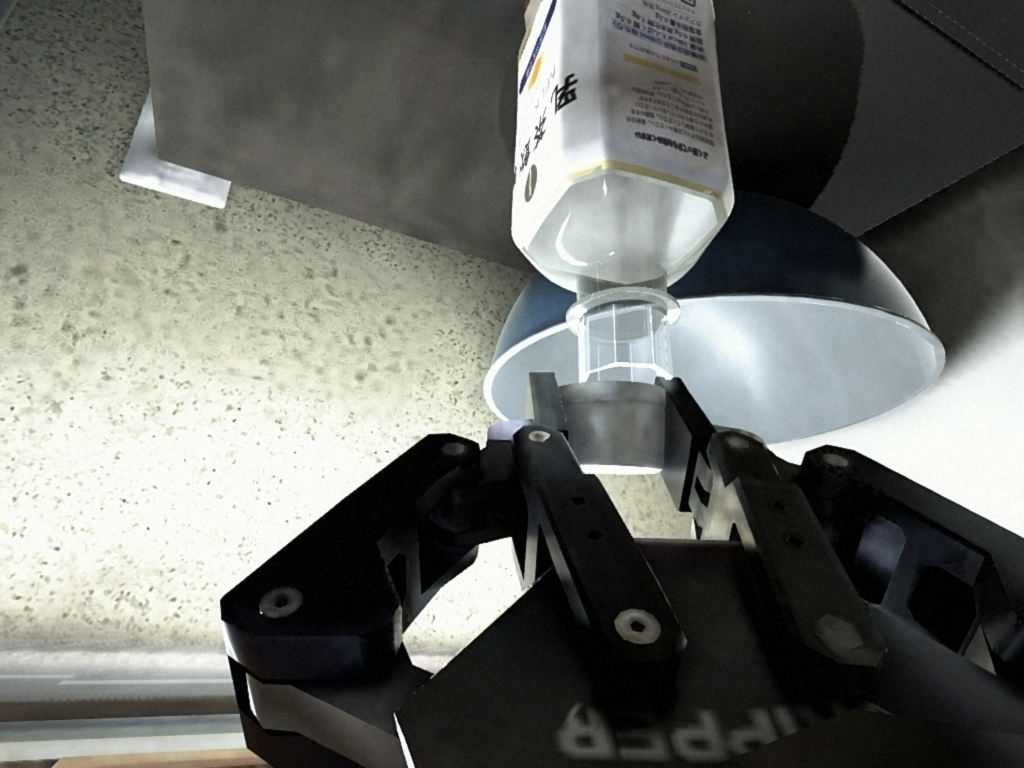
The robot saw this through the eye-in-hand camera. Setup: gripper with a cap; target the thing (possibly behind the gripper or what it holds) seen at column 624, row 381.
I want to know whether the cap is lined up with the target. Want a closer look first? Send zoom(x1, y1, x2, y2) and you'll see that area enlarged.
zoom(480, 290, 720, 530)
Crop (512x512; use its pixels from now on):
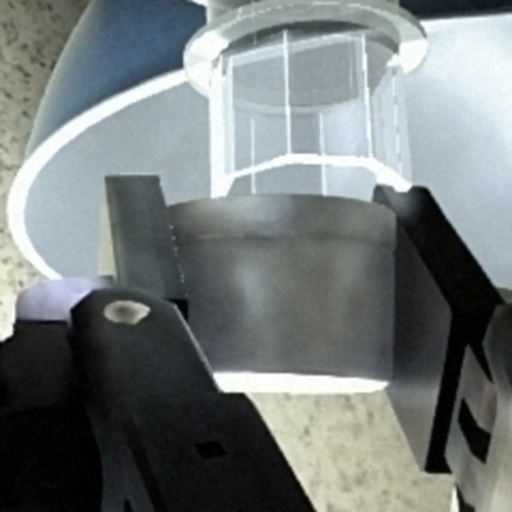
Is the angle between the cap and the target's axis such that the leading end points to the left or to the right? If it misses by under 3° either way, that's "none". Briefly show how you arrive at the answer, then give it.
Leading end at (271, 217)
20 mm back along its center line: (271, 371)
If it were straight, that would be at (275, 367)
The difference has a component of 4.3 px to the left
At about 8.05 px/mm, that's 4.3 / 8.05 = 0.5 mm
Its back end leans asin(0.5 / 20) = 1° that way, so its leading end points to the right
=> none
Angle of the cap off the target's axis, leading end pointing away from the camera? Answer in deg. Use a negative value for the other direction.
-10
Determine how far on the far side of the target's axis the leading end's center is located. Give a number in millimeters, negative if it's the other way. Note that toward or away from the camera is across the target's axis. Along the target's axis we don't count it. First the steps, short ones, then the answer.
Leading end at (271, 217), target at (308, 195)
Gap along the axis ≈ 4.0 mm
Pushed straight on, it lands at (270, 188)
Its miss has a component of 8.1 px nearer to the camera
Scale that way ≈ 2.82 px/mm
Offset = 8.1 / 2.82 = 2.9 mm
=> -2.9
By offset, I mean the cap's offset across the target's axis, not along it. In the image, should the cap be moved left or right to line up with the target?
Right
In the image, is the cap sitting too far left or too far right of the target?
Left
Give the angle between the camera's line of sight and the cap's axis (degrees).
79
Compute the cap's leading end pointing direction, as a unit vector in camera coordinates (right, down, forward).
[0.03, -0.98, 0.20]
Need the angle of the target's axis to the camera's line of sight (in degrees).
68
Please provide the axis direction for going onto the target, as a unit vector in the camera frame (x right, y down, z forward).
[0.03, -0.93, 0.37]
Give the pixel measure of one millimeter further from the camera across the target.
2.8
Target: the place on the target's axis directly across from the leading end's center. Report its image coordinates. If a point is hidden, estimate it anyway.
(309, 223)
